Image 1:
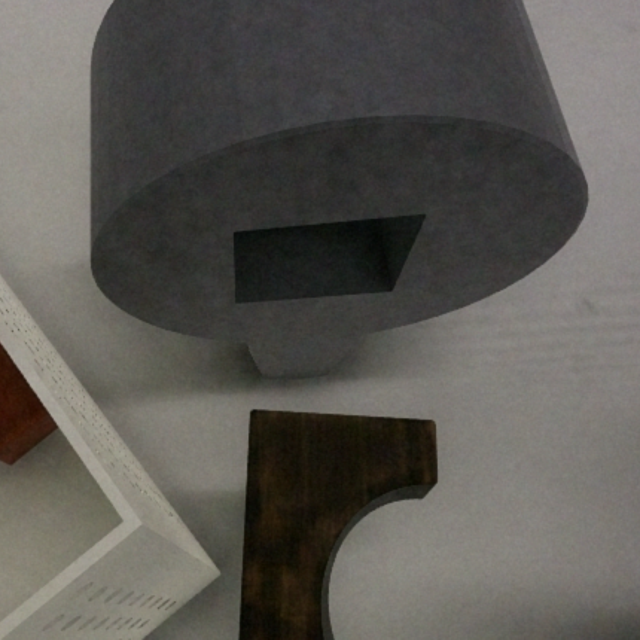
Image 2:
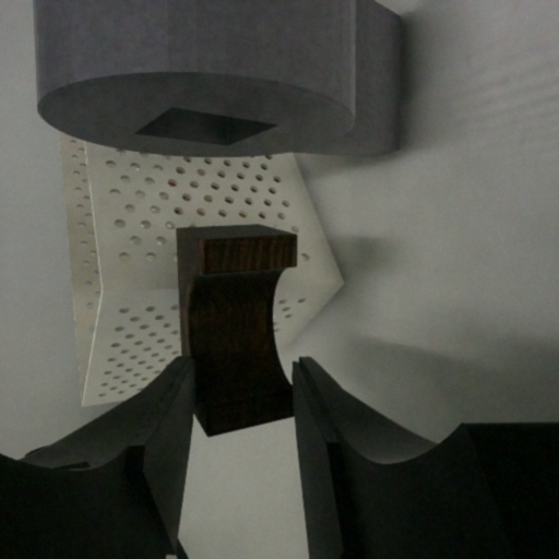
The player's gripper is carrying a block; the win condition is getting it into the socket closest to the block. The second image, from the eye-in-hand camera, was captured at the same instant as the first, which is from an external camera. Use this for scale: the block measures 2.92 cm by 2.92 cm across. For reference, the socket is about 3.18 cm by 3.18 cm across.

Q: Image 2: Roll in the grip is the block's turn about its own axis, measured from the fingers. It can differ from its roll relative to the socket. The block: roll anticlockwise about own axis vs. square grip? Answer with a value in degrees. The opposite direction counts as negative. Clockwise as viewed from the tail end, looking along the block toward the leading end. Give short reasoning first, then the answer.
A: Across its leading end, its midline runs from (187, 233) to (277, 228)
Square in the fingers, that would run from (185, 230) to (281, 230)
So it's rolled about 22° clockwise
So: -22

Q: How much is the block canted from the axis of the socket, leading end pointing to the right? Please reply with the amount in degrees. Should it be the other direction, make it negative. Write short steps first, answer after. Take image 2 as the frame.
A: Leading end at (234, 230)
50 mm back along its center line: (236, 381)
If it were straight, that would be at (236, 390)
The difference has a component of 1.3 px to the right
At about 3.12 px/mm, that's 1.3 / 3.12 = 0.4 mm
Its tail end leans asin(0.4 / 50) = 0° that way
So: 0

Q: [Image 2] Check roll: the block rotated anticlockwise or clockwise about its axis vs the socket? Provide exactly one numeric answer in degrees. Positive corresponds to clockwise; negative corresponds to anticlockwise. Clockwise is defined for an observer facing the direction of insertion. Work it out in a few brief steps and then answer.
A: Across its leading end, its midline runs from (187, 233) to (277, 228)
Matched to the socket, that would run from (189, 233) to (274, 227)
So it's rolled about 8° anticlockwise
So: -8

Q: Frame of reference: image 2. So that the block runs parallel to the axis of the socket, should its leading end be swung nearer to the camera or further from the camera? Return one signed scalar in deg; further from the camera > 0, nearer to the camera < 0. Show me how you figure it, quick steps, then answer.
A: If it were straight, the block would be seen about 88° from end-on
It's seen about 97° from end-on
Its tail end leans 97 - 88 = 9° further from the camera, so its leading end points nearer to the camera
So: 9

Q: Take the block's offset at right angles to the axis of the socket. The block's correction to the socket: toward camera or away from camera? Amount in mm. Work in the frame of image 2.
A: Toward camera, 3.4 mm.

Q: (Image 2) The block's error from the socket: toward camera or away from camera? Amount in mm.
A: Away from camera, 3.4 mm.
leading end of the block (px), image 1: (341, 428)
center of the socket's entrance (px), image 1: (319, 264)
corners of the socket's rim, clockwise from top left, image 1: (233, 231), (427, 213), (392, 291), (235, 303)
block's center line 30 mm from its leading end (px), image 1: (339, 606)
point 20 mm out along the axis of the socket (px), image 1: (334, 364)
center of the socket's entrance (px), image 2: (204, 129)
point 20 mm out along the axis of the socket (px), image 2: (205, 198)
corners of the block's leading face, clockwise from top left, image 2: (175, 227), (259, 223), (298, 233), (201, 239)
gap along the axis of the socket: 29.3 mm
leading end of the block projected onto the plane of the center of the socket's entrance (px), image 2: (232, 133)
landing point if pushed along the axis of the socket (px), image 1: (319, 283)
